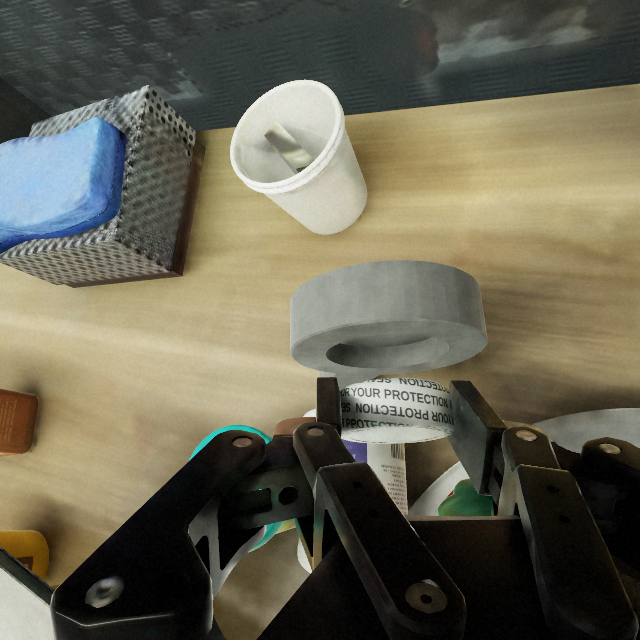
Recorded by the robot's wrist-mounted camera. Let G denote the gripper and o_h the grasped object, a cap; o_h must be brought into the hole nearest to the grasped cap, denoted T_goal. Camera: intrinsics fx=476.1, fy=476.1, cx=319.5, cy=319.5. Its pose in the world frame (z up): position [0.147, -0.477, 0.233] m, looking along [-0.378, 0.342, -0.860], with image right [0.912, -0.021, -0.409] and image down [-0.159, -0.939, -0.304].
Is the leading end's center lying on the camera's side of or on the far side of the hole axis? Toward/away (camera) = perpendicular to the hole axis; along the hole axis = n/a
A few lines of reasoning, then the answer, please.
Leading end at (391, 391), hole at (386, 353)
Gap along the axis ≈ 15.8 mm
Pushed straight in, it lands at (388, 348)
Its miss has a component of 4.6 px towards the camera
Scale that way ≈ 0.75 px/mm
Offset = 4.6 / 0.75 = 6.1 mm
Final answer: camera's side

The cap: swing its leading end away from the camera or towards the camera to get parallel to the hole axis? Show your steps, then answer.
If it were straight, the cap would be seen about 79° from end-on
It's seen about 76° from end-on
Its back end leans 79 - 76 = 3° towards the camera, so its leading end points away from the camera
Final answer: towards

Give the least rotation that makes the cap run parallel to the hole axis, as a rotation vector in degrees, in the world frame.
[3, 0, 0]

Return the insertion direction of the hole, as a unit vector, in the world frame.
[0.00, 1.00, 0.00]

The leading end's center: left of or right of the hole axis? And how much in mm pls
0.9 mm right

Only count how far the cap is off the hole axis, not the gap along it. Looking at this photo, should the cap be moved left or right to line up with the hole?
It should be moved left.

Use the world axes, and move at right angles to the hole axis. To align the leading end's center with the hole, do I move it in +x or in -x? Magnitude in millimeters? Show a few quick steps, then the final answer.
Move right ≈ -0.9 mm, along [0.96, 0.00, -0.27]
Move away from the camera ≈ 6.1 mm, along [-0.27, 0.00, -0.96]
x: -0.9 × 0.96 + 6.1 × -0.27 = -2.5 mm
Final answer: 2.5 mm -x

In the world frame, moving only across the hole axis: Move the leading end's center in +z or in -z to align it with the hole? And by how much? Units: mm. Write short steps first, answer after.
Move right ≈ -0.9 mm, along [0.96, 0.00, -0.27]
Move away from the camera ≈ 6.1 mm, along [-0.27, 0.00, -0.96]
z: -0.9 × -0.27 + 6.1 × -0.96 = -5.6 mm
Final answer: 5.6 mm -z

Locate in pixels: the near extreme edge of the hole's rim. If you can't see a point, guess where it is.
(385, 334)

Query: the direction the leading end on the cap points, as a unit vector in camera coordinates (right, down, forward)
[-0.01, -0.92, 0.39]

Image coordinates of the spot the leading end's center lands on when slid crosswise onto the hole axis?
(389, 395)

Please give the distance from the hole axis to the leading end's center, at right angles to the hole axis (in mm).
6.2
